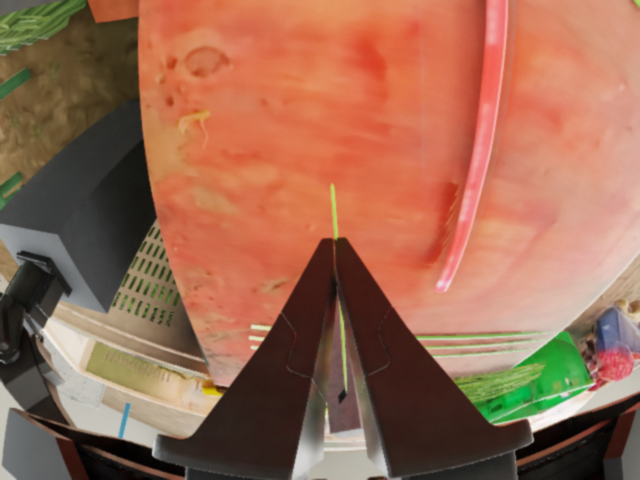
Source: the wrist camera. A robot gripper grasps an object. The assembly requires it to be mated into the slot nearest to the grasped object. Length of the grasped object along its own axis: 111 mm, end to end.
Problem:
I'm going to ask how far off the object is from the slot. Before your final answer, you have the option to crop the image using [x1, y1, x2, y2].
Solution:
[290, 340, 390, 440]
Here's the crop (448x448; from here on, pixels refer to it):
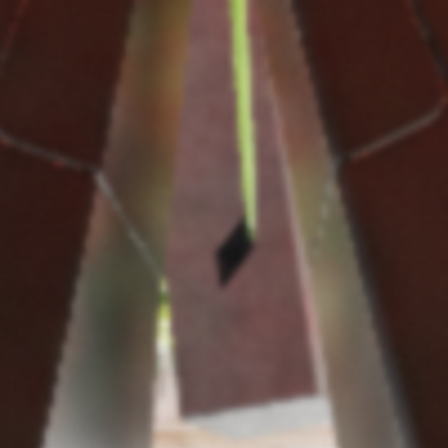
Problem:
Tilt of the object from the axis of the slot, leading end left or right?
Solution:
Left
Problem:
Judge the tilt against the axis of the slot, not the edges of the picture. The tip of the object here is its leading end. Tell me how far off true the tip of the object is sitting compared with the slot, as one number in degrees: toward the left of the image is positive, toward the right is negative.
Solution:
15°
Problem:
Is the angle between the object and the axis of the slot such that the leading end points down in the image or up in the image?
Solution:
Down
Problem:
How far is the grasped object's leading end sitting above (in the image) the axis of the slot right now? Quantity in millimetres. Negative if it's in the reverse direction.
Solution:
0.5
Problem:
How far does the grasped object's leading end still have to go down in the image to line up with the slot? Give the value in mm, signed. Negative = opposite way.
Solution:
0.5
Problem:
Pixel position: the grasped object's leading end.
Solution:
(251, 239)
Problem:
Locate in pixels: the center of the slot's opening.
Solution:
(234, 250)
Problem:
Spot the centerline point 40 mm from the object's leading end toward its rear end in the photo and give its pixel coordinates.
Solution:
(239, 23)
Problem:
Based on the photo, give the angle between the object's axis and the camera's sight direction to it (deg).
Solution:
32°
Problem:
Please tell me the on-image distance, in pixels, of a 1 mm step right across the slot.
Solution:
8.0
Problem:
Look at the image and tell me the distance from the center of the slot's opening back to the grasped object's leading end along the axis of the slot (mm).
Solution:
2.7 mm
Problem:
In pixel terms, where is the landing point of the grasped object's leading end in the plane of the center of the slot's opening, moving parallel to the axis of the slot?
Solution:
(257, 244)
